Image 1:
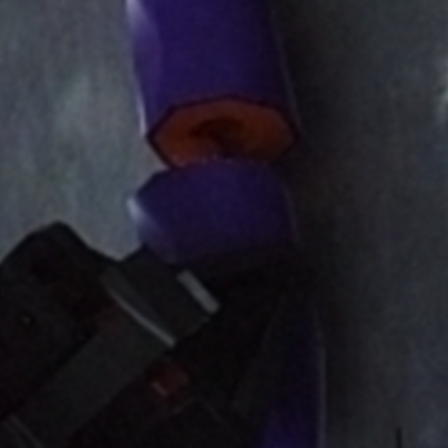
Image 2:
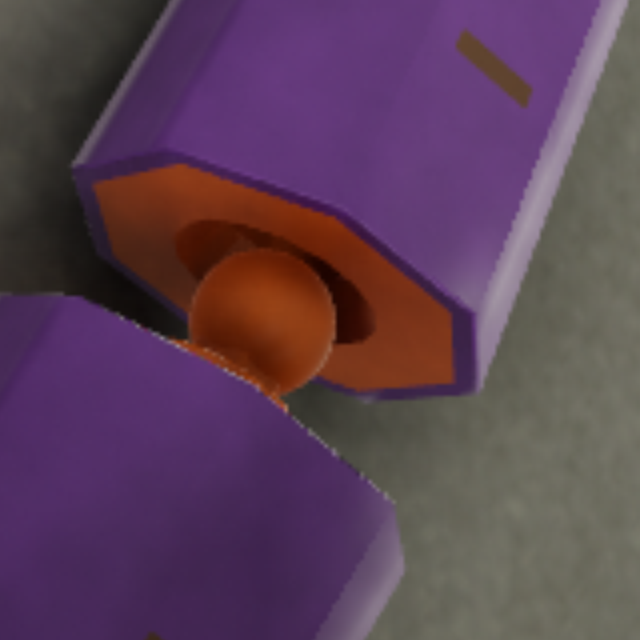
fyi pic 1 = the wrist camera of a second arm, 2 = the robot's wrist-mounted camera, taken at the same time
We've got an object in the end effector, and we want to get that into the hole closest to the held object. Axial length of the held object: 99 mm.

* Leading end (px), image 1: x=194, y=139
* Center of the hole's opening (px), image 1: x=224, y=137
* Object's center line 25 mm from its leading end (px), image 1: x=218, y=232
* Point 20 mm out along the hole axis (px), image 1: x=238, y=208
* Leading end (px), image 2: x=298, y=263
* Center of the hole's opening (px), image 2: x=275, y=282
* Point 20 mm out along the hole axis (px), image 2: x=164, y=506
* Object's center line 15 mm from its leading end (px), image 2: x=197, y=429
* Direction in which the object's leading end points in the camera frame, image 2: [0.51, -0.77, 0.40]
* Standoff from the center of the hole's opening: 0.6 mm
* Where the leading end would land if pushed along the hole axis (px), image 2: x=301, y=257
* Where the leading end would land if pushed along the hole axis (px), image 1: x=194, y=137

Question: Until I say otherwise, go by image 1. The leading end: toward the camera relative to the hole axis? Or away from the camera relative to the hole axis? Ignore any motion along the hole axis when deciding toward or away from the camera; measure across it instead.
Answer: Toward

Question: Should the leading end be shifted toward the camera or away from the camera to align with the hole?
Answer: Away

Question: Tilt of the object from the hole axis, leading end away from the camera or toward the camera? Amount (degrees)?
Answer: Toward, 5 degrees

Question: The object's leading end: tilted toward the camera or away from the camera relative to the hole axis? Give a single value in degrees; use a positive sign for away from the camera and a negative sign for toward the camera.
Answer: -5

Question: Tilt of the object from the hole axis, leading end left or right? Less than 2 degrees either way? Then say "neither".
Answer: Left

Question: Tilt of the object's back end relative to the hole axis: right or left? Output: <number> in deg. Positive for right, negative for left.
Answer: 3
